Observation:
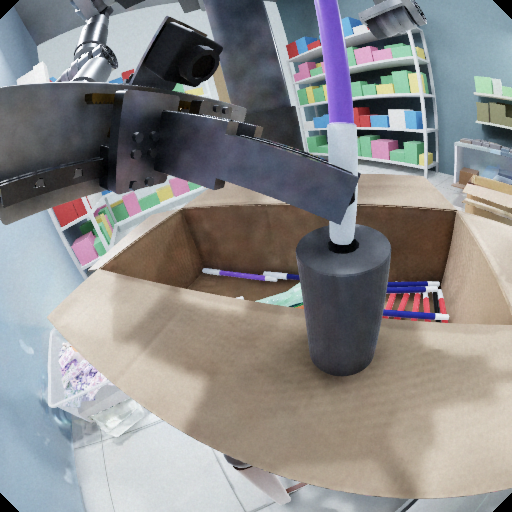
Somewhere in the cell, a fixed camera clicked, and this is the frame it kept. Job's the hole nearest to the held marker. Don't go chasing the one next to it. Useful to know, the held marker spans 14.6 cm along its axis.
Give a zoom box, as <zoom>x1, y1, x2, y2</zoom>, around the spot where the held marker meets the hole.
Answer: <zoom>300, 180, 400, 280</zoom>
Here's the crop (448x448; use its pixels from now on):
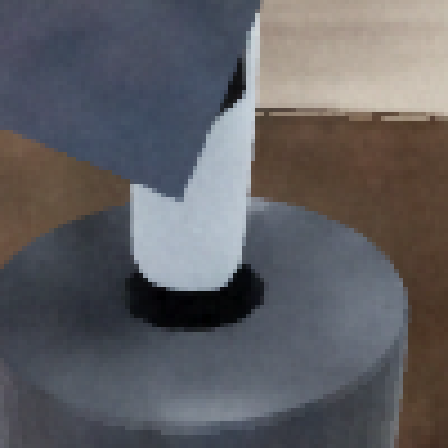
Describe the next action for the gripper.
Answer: Tilt the held marker's back end 6° to the left and 10° nearer to the camera, pivoting on its lower end. Then guide it straight in.
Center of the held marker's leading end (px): [186, 274]
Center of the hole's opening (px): [193, 290]
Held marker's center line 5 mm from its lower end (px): [189, 214]
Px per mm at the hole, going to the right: 12.4
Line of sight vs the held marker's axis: 70°
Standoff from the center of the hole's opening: 1 mm
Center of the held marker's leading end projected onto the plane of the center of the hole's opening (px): [186, 286]
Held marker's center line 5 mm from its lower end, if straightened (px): [183, 218]
